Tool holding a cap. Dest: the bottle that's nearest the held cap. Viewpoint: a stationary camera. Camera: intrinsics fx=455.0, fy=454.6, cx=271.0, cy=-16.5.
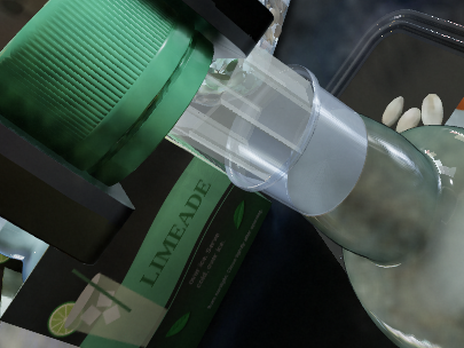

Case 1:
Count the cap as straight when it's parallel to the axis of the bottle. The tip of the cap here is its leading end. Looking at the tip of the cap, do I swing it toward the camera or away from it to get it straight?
Away
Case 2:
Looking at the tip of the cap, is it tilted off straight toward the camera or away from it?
Toward
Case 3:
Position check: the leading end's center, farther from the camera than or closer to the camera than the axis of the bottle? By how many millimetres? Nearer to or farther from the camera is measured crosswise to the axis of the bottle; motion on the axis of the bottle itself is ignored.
closer, 7.6 mm
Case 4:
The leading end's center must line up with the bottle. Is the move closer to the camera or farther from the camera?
farther
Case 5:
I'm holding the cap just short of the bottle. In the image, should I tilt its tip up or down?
Up
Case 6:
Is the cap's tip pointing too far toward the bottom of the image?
Yes
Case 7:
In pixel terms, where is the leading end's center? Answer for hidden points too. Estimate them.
[158, 108]
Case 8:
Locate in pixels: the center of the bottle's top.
[205, 82]
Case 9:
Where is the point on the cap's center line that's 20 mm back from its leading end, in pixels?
[45, 23]
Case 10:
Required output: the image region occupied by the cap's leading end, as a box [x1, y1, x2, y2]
[99, 42, 215, 188]
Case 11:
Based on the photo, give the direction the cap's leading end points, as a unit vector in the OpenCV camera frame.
[0.71, 0.65, 0.25]
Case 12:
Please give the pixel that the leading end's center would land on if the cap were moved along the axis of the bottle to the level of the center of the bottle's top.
[196, 131]
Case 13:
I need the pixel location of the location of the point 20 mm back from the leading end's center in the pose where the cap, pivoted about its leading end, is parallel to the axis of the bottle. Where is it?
[34, 36]
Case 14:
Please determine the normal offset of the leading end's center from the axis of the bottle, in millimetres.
10.5 mm
